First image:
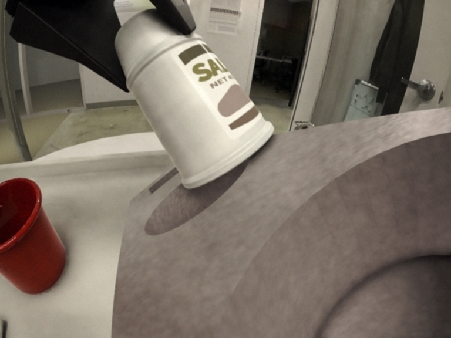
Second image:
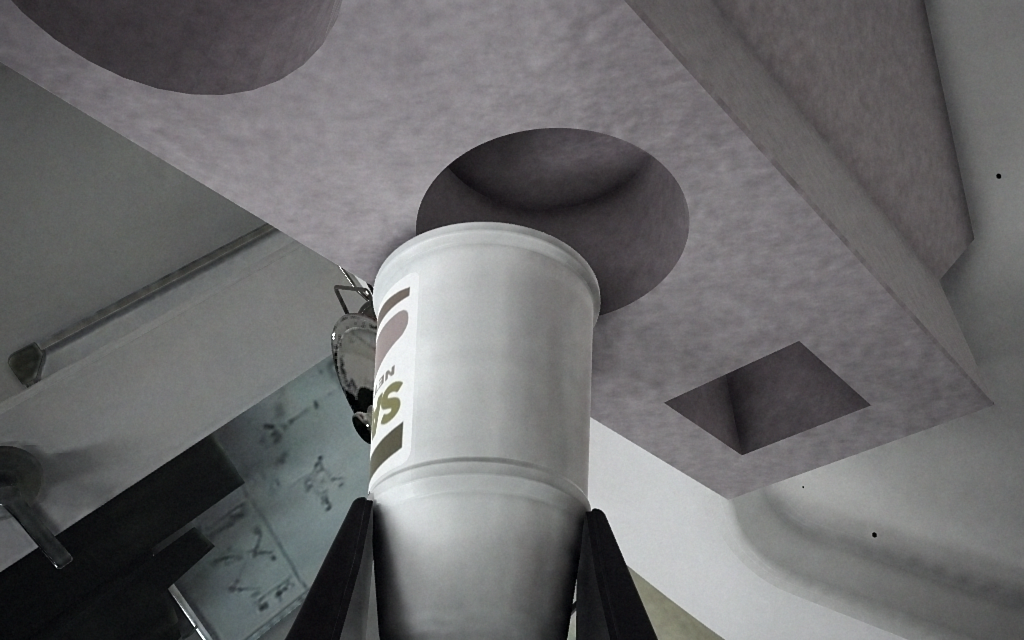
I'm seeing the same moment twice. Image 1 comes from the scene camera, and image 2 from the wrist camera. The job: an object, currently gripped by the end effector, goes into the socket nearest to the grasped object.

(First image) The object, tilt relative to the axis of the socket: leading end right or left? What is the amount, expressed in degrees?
left, 1°
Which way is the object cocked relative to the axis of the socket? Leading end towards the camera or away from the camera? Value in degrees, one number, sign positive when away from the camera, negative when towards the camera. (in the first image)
-1
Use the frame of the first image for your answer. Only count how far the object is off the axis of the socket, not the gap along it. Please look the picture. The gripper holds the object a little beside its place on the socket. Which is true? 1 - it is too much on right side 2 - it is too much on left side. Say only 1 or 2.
1
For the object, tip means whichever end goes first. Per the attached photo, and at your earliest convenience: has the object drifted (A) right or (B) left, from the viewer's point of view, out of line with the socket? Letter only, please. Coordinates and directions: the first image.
A
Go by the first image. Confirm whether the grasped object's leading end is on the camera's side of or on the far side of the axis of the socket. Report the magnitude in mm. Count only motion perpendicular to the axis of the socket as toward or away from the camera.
far side, 9 mm
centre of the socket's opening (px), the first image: [194, 188]
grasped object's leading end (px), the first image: [228, 155]
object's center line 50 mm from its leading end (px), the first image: [162, 61]
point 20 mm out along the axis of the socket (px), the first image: [163, 147]
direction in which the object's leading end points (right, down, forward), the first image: [0.55, 0.80, 0.24]
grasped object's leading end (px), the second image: [487, 299]
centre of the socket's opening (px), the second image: [551, 238]
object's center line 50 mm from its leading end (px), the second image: [480, 534]
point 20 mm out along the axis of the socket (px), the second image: [555, 321]
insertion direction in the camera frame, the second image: [0.00, -0.78, 0.63]
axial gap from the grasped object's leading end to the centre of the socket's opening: 1 mm
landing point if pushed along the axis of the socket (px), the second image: [487, 296]
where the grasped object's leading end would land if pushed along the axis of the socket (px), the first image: [229, 157]
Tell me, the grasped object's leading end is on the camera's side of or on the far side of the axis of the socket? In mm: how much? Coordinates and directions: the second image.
far side, 17 mm
